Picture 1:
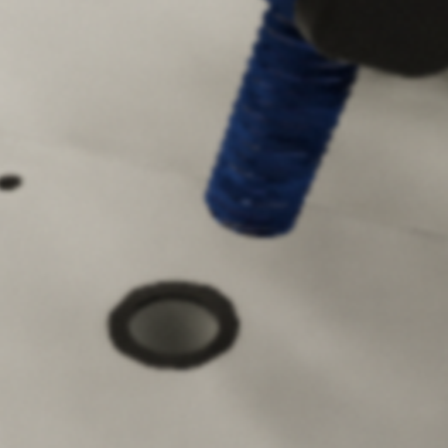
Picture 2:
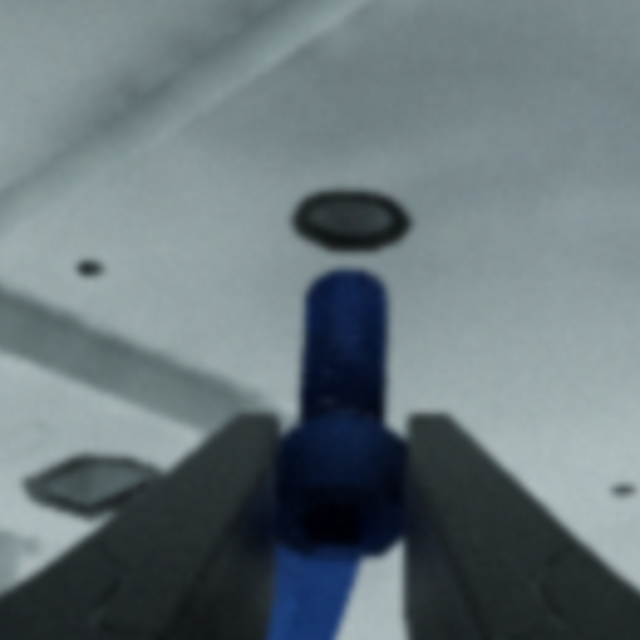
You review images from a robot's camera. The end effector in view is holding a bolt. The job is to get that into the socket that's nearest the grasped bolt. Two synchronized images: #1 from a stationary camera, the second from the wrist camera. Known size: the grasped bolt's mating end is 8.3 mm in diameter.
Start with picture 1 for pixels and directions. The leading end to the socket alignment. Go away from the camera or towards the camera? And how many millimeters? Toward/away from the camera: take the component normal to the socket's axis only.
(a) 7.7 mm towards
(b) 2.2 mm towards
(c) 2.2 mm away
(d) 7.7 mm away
b
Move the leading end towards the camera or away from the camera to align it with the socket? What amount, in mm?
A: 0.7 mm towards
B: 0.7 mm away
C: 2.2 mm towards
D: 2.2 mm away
C
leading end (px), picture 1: (248, 210)
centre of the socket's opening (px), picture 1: (173, 323)
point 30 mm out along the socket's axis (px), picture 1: (180, 49)
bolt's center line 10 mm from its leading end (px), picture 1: (285, 112)
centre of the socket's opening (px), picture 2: (351, 221)
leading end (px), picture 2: (346, 295)
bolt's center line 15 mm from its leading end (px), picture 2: (344, 411)
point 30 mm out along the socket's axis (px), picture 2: (340, 476)
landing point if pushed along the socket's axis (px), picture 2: (351, 189)
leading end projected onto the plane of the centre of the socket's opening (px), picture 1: (238, 311)
